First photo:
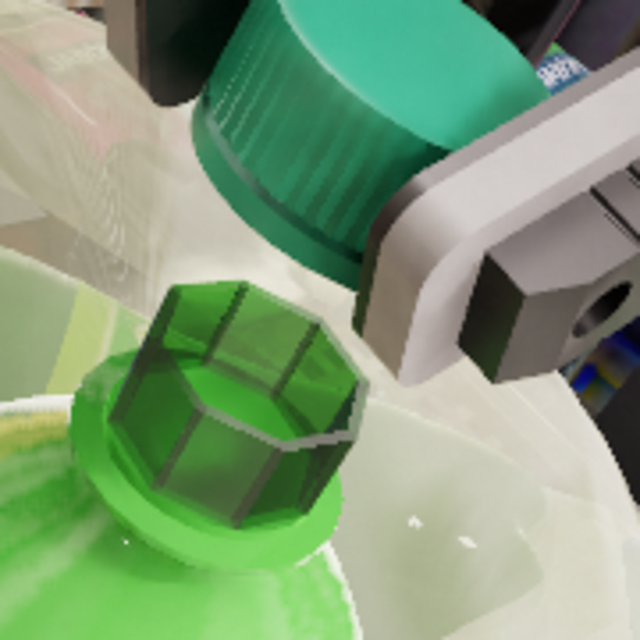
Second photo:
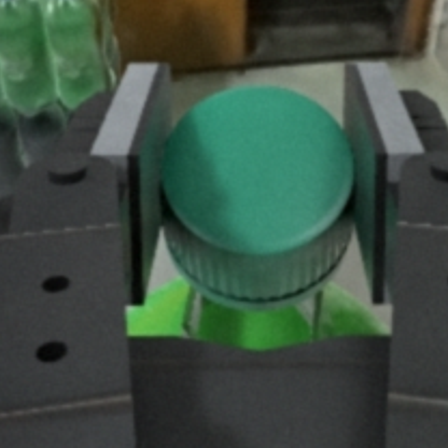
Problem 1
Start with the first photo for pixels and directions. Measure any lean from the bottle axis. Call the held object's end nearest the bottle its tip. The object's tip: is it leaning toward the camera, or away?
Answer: toward

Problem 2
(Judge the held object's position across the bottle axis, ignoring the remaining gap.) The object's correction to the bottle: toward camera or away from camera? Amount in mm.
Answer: Away from camera, 2.4 mm.

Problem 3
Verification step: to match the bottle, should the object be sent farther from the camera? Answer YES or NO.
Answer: YES

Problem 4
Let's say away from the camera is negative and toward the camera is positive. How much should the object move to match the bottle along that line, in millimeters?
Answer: -2.4 mm

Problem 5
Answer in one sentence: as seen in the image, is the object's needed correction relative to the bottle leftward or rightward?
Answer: Its needed correction is rightward.

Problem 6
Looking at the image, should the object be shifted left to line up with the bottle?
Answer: No

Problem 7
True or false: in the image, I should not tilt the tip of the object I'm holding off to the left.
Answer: True

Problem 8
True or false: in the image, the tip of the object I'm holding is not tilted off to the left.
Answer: False

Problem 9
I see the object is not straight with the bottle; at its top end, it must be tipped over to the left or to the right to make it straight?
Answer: It must be tipped to the left.
